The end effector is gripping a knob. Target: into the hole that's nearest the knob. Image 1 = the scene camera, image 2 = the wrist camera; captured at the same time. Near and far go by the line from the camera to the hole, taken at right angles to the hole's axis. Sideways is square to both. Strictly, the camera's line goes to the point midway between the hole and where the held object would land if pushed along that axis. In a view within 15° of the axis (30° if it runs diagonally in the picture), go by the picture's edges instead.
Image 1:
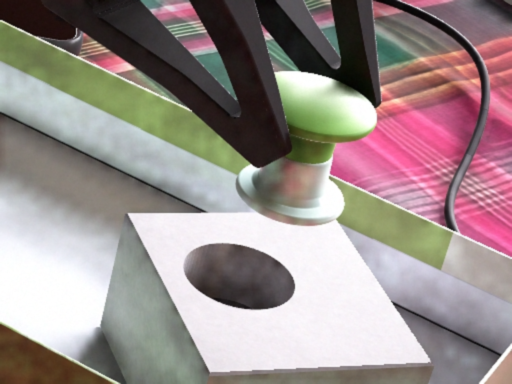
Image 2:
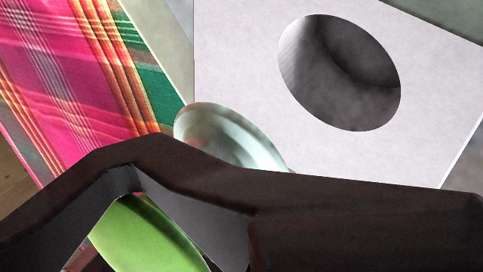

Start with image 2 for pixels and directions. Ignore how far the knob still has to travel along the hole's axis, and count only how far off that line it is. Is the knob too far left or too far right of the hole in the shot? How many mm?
Left, 4.7 mm
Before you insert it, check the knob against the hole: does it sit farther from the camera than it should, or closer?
Farther
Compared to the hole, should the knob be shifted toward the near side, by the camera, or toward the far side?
Toward the near side, 7.2 mm.
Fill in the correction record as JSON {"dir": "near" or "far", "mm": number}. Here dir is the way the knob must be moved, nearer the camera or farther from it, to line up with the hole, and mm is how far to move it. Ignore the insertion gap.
{"dir": "near", "mm": 7.2}
